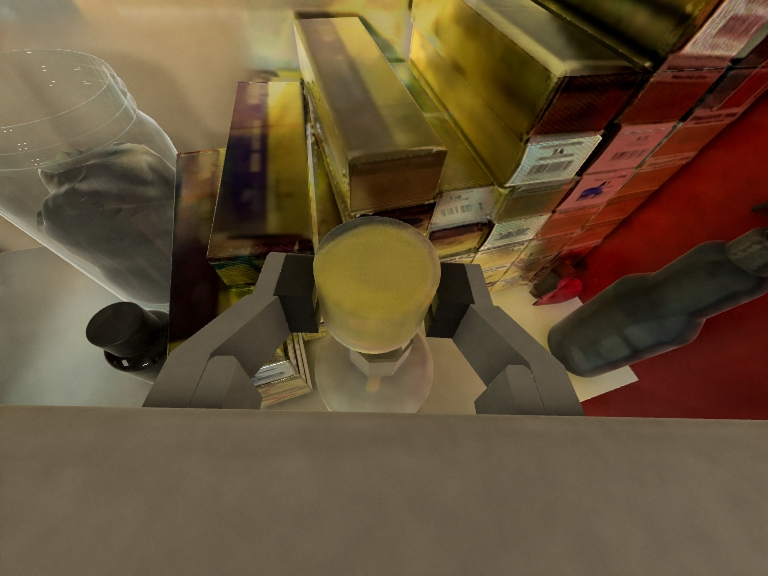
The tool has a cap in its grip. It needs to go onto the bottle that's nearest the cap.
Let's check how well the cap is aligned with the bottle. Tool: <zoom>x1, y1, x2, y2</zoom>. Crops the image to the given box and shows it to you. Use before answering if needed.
<zoom>270, 210, 490, 430</zoom>
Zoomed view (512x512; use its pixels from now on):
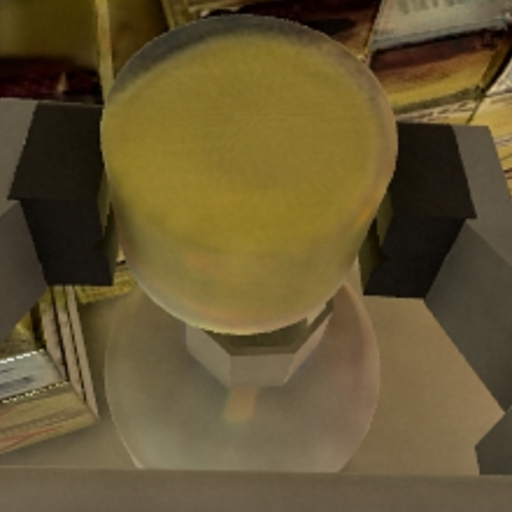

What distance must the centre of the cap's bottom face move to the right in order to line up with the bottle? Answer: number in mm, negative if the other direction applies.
4.3

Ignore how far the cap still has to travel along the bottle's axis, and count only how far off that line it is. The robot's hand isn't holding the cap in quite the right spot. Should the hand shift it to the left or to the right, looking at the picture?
It should shift it to the right.

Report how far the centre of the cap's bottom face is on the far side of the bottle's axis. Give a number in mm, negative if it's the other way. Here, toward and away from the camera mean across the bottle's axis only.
-2.9

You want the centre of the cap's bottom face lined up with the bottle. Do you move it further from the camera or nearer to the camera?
Further

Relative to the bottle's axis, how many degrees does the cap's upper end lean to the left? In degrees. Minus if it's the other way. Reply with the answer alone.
0

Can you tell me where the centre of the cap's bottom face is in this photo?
(240, 222)

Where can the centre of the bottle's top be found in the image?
(258, 283)

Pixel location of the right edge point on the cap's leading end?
(357, 240)

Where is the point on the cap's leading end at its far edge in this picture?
(255, 129)

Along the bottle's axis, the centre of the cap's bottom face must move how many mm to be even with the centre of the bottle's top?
27.4 mm

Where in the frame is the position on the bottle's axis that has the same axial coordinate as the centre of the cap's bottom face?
(272, 209)

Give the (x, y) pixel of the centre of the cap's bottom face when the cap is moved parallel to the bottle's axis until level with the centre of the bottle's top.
(232, 295)

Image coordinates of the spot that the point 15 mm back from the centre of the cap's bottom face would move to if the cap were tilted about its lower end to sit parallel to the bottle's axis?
(246, 166)
